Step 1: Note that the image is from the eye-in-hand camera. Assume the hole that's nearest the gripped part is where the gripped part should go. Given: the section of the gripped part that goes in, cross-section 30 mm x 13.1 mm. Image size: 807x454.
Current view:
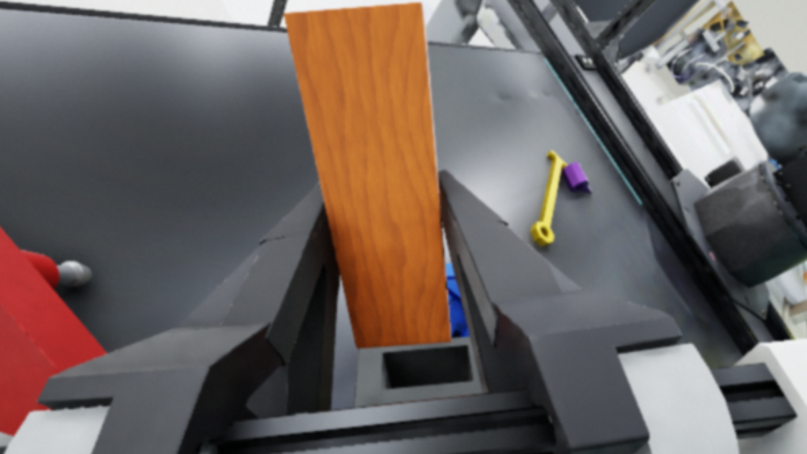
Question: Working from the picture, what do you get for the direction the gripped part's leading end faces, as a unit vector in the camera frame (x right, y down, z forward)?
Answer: [0.07, 0.90, 0.42]

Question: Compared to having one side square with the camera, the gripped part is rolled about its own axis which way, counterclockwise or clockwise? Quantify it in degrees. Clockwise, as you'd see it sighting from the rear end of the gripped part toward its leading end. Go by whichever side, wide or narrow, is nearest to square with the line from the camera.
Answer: Clockwise, 9 deg

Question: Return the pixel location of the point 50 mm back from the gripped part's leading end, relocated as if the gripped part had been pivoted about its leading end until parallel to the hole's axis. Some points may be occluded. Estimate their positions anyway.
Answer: (380, 201)

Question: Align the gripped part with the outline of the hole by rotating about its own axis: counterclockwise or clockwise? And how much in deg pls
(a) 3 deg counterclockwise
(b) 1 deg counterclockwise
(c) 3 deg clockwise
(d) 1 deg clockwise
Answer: a

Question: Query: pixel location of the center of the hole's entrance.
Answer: (426, 366)

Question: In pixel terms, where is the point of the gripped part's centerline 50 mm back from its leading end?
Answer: (382, 178)

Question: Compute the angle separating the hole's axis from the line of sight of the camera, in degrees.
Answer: 37 deg

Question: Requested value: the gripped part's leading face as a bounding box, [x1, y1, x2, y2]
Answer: [356, 328, 451, 350]

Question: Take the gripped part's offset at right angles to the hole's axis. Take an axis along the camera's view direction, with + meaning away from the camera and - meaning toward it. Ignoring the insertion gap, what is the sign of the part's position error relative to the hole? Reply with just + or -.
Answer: -

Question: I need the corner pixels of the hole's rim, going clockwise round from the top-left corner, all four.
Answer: (382, 352), (468, 345), (473, 381), (380, 389)

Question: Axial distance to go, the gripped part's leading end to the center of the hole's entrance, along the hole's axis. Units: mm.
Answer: 26 mm

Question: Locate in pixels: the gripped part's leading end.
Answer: (405, 339)

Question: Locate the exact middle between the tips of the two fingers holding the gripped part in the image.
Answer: (390, 201)

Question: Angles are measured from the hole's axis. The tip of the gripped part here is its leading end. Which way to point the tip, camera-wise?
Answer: Away from the camera.

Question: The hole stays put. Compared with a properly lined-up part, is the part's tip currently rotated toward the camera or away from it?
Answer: The tip is rotated 21° toward the camera.
